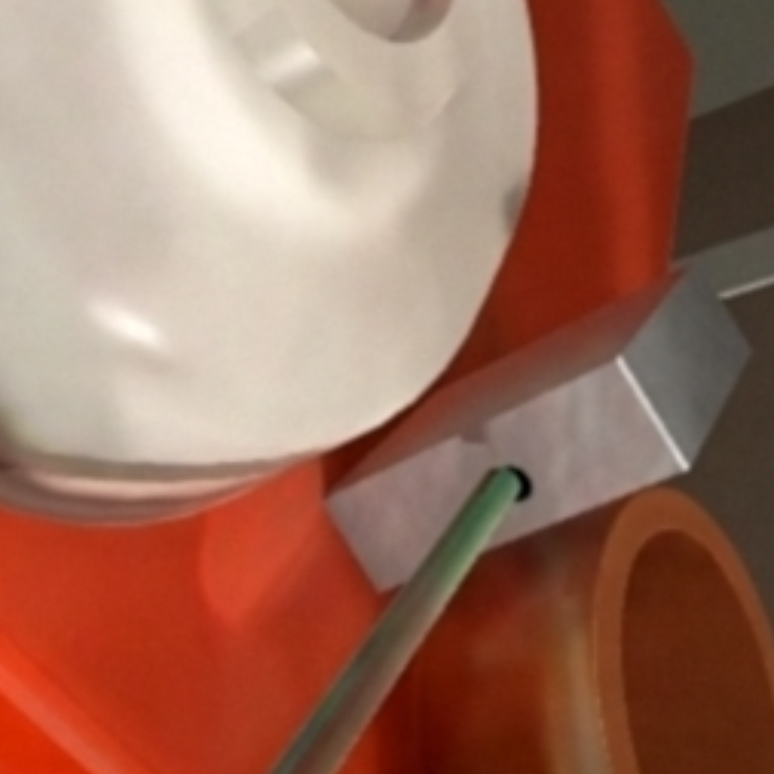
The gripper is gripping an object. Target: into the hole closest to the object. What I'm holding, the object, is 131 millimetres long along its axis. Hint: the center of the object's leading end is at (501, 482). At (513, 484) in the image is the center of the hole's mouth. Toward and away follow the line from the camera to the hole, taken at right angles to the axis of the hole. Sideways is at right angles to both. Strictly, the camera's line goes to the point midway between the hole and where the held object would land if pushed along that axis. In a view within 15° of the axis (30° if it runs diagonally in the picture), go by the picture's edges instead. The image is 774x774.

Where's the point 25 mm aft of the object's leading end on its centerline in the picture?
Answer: (446, 562)

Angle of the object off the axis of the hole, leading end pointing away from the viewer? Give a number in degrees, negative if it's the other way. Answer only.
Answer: -1

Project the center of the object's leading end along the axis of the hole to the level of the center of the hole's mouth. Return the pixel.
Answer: (516, 463)

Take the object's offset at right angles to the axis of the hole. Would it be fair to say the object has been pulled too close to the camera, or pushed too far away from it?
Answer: pulled

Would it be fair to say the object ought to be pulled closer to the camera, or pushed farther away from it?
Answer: pushed

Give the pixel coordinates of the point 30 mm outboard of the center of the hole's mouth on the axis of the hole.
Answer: (444, 570)

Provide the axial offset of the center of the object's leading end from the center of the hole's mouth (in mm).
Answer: 7

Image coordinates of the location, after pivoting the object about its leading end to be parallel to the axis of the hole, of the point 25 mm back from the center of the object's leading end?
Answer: (441, 555)

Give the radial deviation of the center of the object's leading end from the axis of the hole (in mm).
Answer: 4
